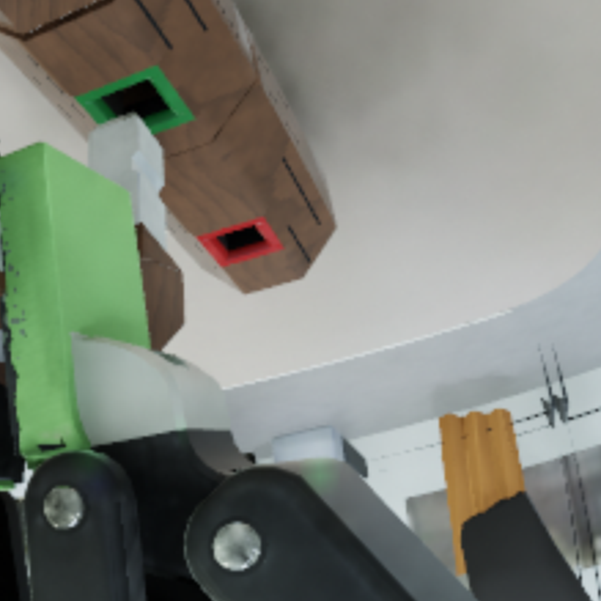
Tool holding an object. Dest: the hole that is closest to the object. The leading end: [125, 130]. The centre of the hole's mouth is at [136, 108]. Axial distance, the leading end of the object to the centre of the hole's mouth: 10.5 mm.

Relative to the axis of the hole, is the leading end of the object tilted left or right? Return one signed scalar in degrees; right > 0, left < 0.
1.8
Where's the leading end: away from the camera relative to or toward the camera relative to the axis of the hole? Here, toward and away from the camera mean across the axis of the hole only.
Toward
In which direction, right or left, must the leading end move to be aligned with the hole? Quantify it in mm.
Right, 2.7 mm
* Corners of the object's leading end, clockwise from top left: [94, 123], [135, 107], [156, 136], [116, 151]
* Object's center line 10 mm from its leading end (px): [125, 164]
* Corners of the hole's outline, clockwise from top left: [94, 101], [149, 79], [176, 115], [123, 134]
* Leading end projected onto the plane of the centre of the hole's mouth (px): [123, 94]
